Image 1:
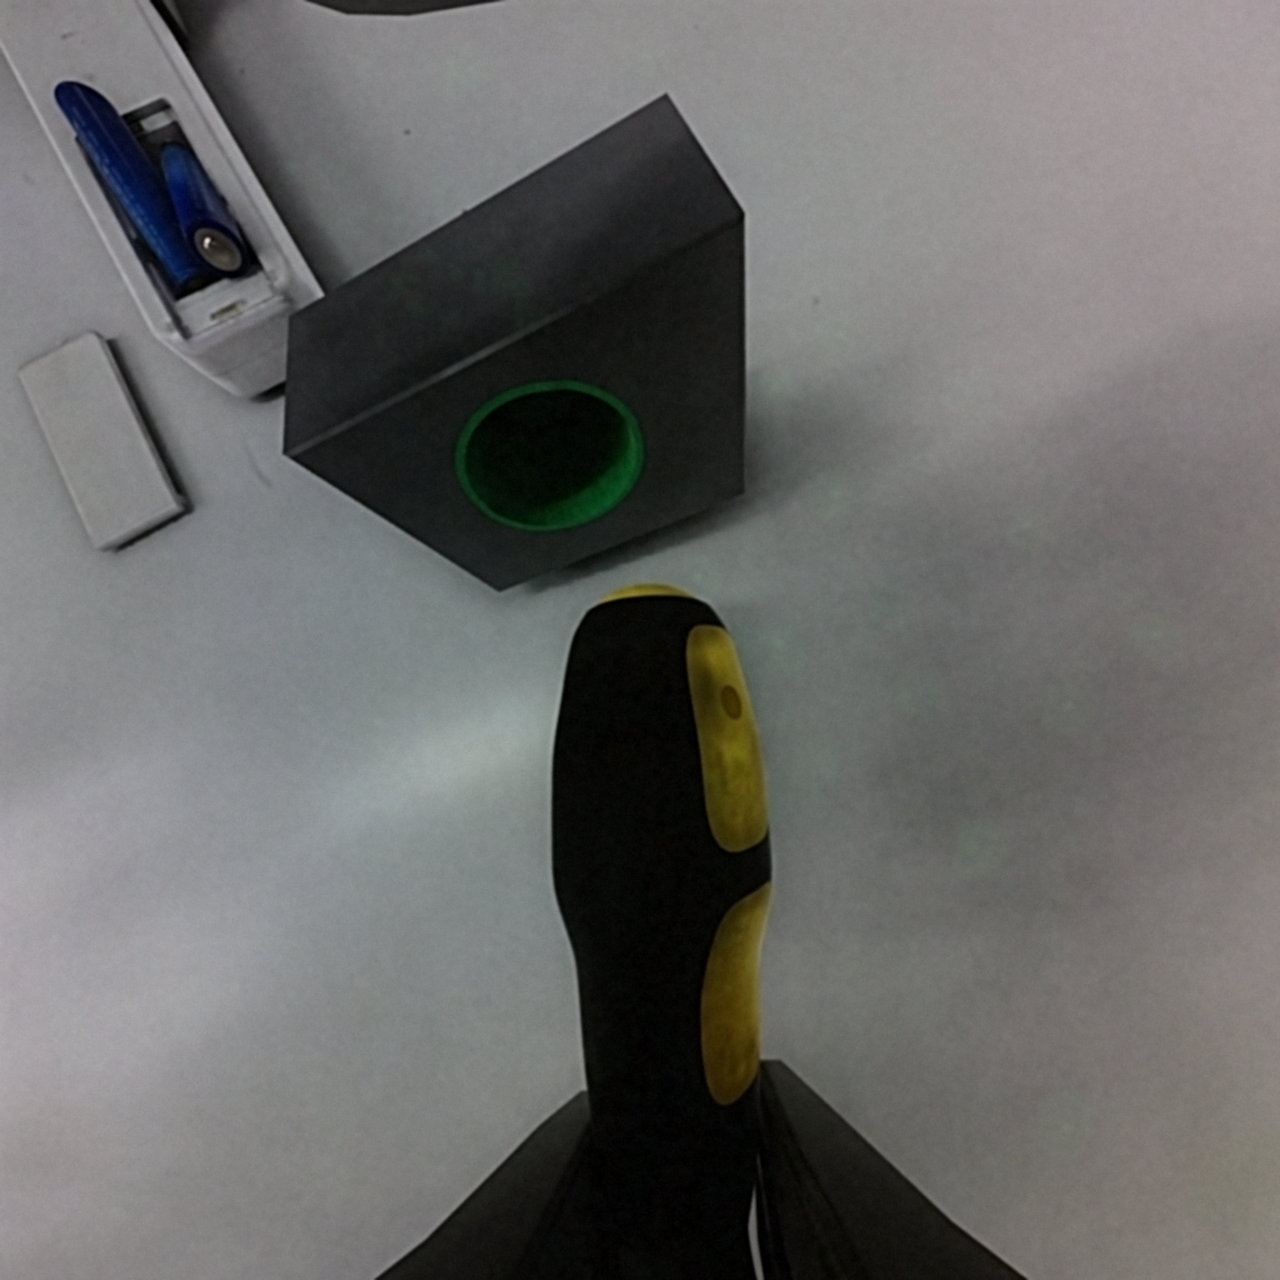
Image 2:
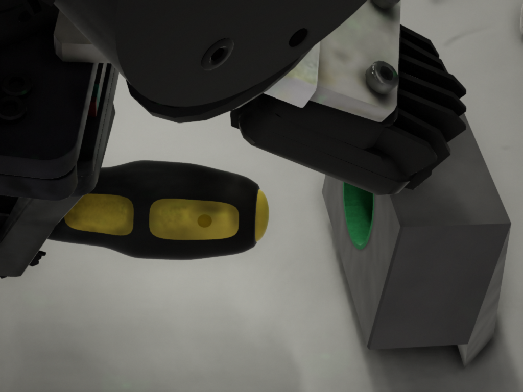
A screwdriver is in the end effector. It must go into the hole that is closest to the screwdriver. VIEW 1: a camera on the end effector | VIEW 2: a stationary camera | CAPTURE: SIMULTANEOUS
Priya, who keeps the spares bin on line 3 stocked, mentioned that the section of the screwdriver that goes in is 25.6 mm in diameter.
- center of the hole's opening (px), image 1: (555, 470)
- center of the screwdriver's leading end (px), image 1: (646, 588)
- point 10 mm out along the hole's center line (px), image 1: (568, 520)
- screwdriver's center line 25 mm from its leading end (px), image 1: (657, 783)
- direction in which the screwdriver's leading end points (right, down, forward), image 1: [-0.05, -0.99, 0.15]
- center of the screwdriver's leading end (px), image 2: (268, 216)
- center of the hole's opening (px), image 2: (357, 194)
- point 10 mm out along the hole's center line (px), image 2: (322, 195)
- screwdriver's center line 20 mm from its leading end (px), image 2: (192, 212)
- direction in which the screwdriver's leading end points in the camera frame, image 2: [1.00, 0.05, -0.08]
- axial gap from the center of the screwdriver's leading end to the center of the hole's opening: 26.4 mm
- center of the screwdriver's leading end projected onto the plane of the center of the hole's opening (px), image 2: (366, 212)
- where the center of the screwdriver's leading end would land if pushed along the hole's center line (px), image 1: (600, 441)

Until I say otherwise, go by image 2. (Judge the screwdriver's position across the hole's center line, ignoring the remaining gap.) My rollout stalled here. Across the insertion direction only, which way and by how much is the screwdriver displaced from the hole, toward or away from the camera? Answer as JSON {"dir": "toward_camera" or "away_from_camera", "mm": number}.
{"dir": "toward_camera", "mm": 7.2}

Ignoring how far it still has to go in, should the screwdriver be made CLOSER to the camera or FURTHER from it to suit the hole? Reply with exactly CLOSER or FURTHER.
FURTHER

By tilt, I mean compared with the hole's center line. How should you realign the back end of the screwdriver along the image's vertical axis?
Tilt it down

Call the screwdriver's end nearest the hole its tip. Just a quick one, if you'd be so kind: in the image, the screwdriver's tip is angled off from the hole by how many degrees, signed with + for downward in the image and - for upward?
+5°

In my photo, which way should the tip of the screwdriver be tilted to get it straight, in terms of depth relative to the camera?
Away from the camera

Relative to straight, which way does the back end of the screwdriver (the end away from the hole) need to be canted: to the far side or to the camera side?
Camera side

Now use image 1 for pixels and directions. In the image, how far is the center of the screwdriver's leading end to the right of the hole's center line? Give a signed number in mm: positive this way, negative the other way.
8.1

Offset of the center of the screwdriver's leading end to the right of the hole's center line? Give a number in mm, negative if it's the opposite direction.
8.1
